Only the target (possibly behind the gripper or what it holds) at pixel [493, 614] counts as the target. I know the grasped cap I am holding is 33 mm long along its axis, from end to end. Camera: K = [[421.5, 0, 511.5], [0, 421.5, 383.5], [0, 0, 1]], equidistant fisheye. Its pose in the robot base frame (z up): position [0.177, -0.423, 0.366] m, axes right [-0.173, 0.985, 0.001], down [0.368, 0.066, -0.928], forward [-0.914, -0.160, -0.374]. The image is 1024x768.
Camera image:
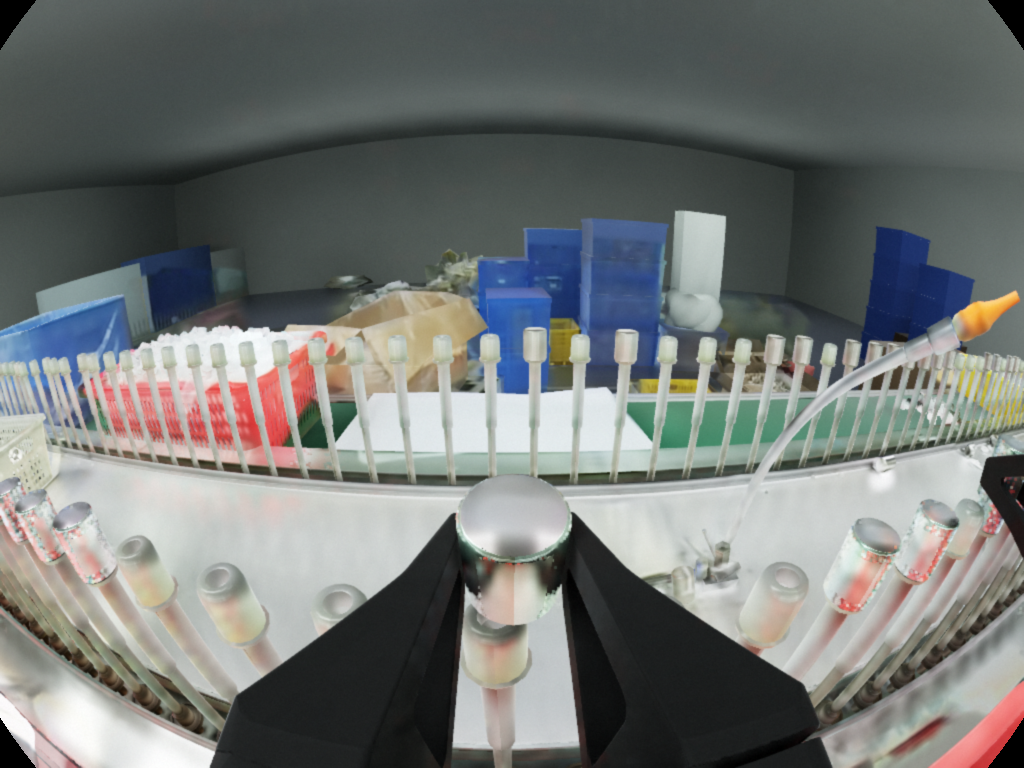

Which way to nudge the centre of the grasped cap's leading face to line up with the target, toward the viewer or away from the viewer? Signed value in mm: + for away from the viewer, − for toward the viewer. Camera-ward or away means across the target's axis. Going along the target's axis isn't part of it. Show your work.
Bottom at (513, 583), target at (493, 614)
Gap along the axis ≈ 15.5 mm
Pushed straight on, it lands at (512, 616)
Its miss has a component of 1.8 px toward the viewer
Scale that way ≈ 2.57 px/mm
Offset = 1.8 / 2.57 = 0.7 mm
Answer: 0.7
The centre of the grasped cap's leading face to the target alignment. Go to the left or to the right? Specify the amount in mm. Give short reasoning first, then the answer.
Bottom at (513, 583), target at (493, 614)
Gap along the axis ≈ 15.5 mm
Pushed straight on, it lands at (512, 616)
Its miss has a component of 19.0 px to the right
Scale that way ≈ 3.36 px/mm
Offset = 19.0 / 3.36 = 5.7 mm
Answer: left, 5.7 mm
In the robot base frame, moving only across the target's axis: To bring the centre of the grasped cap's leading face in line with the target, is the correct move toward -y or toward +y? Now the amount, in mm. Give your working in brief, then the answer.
Move to the right ≈ -5.7 mm, along [-0.20, 0.98, 0.00]
Move away from the viewer ≈ 0.7 mm, along [-0.98, -0.20, 0.00]
y: -5.7 × 0.98 + 0.7 × -0.2 = -5.7 mm
Answer: -y, 5.7 mm
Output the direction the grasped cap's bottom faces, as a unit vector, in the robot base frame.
[-0.20, -0.04, -0.98]
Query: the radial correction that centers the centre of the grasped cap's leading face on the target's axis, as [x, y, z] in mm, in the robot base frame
[0.5, -5.7, 0.0]
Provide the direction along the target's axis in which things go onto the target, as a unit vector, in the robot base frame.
[0.00, 0.00, -1.00]
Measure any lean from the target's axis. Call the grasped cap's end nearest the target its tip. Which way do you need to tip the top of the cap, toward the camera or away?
away
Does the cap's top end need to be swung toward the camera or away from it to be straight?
The top end needs to be swung away from the camera.
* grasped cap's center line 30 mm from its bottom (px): (513, 518)
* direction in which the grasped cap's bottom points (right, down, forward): [0.00, 0.83, 0.56]
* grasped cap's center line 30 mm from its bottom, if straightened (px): (513, 499)
